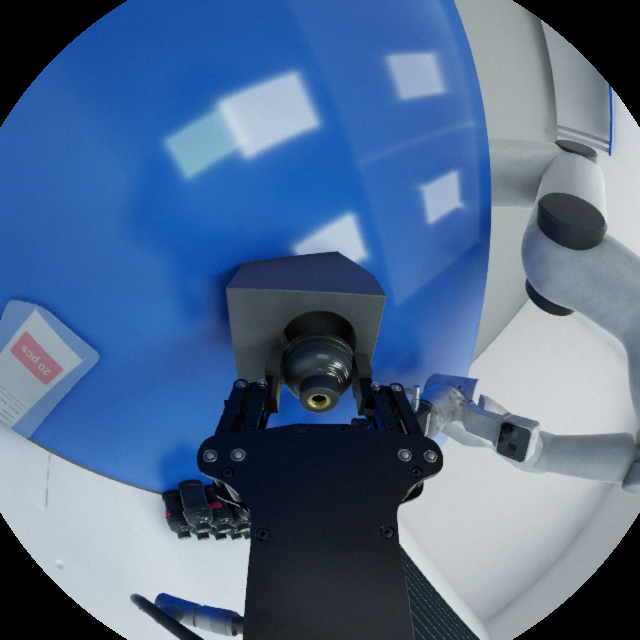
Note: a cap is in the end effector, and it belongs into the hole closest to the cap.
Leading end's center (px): (317, 361)
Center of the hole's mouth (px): (319, 343)
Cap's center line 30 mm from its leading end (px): (318, 399)
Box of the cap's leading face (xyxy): [282, 331, 353, 385]
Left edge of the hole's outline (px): (281, 345)
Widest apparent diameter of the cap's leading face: 71 px
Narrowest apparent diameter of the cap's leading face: 54 px
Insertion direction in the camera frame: [-0.03, -0.51, 0.86]
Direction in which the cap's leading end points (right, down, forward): [-0.02, -0.51, 0.86]
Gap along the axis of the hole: 7.2 mm
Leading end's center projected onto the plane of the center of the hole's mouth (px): (317, 353)
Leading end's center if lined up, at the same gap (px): (319, 351)

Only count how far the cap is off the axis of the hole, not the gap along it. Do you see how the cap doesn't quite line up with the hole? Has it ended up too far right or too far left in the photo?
It's ended up too far left.

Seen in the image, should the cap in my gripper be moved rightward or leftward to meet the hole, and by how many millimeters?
Rightward, 1.0 mm

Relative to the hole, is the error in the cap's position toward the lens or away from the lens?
Away from the lens

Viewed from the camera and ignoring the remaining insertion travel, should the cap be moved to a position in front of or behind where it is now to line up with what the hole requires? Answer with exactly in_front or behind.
in_front

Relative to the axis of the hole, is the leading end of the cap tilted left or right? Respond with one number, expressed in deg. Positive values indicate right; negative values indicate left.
0
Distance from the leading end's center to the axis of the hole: 7.1 mm
